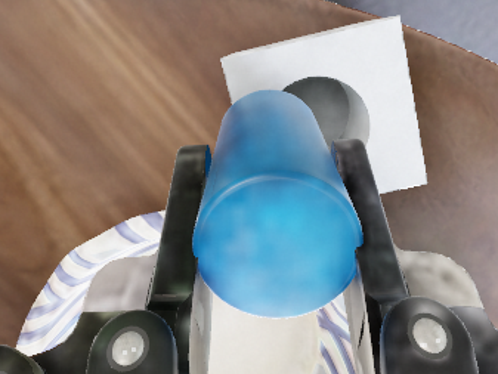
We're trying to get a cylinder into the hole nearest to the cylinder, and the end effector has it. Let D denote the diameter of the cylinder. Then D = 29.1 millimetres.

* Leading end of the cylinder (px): [268, 136]
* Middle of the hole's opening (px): [317, 128]
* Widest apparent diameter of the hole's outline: 106 px
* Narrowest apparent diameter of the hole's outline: 102 px
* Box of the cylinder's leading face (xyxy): [219, 88, 317, 180]
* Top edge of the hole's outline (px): [318, 75]
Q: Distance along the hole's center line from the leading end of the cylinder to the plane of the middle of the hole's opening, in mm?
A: Unclear when looking along the axis: about 0 to 15 mm. A look from the side would help.
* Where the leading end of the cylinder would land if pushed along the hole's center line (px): [268, 132]
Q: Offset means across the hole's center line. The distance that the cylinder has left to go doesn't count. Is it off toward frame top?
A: No
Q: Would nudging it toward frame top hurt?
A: No
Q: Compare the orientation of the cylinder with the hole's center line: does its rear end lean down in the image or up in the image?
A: Down
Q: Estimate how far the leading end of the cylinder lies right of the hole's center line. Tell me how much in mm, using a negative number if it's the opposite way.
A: -14.9
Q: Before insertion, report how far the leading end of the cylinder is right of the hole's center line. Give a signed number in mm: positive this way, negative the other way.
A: -14.9
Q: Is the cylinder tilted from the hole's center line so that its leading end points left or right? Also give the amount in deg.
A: Left, 0.9 deg
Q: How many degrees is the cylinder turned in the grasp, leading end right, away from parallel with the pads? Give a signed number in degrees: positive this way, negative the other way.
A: -0.7
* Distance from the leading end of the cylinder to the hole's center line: 14.9 mm
